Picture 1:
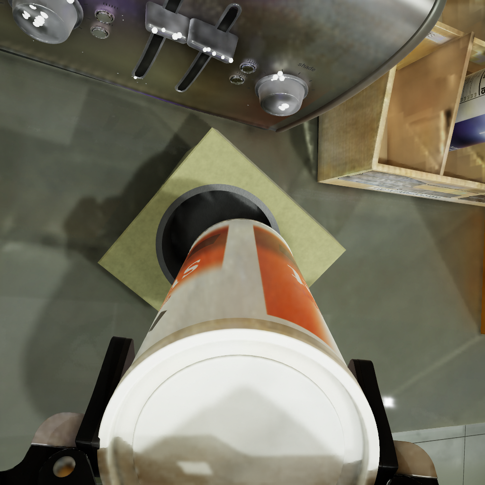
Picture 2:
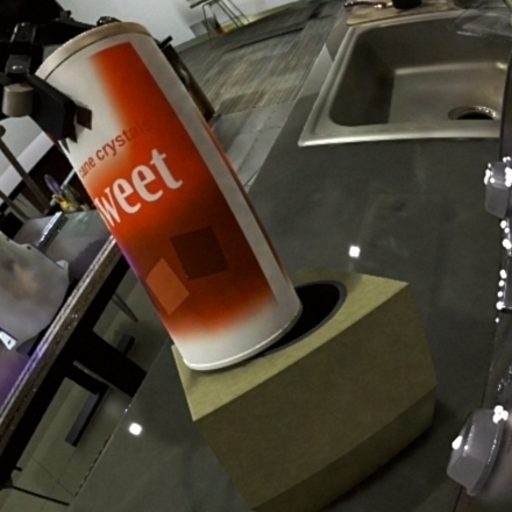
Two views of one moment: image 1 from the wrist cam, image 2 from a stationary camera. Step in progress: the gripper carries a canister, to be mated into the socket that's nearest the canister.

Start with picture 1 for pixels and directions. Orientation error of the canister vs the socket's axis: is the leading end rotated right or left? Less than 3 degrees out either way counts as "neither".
neither

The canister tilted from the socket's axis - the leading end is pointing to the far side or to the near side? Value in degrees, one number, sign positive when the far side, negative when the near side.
1

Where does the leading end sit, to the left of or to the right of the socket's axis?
right

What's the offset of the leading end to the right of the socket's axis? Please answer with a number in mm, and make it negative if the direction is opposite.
16.5

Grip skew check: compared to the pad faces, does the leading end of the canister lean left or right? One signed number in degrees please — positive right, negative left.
0

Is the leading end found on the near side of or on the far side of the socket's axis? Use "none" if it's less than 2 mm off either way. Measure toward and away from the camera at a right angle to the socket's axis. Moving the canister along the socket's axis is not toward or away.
far side

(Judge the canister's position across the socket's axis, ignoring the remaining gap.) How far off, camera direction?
15.9 mm too far from the camera.
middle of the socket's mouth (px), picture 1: (218, 247)
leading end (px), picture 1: (240, 272)
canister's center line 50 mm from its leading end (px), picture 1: (239, 297)
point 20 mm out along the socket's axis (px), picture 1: (216, 254)
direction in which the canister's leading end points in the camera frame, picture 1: [0.00, -0.22, 0.98]
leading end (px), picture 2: (242, 331)
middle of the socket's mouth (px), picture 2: (278, 317)
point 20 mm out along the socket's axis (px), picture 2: (264, 287)
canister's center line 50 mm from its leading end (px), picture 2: (202, 255)
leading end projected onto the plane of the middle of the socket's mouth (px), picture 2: (244, 335)
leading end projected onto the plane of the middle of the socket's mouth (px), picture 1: (240, 271)

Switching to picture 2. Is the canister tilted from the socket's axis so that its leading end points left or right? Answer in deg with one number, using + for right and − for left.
-1

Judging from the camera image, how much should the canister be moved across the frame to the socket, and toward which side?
22.9 mm toward the right

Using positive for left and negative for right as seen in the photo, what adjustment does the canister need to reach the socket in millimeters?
-22.9 mm
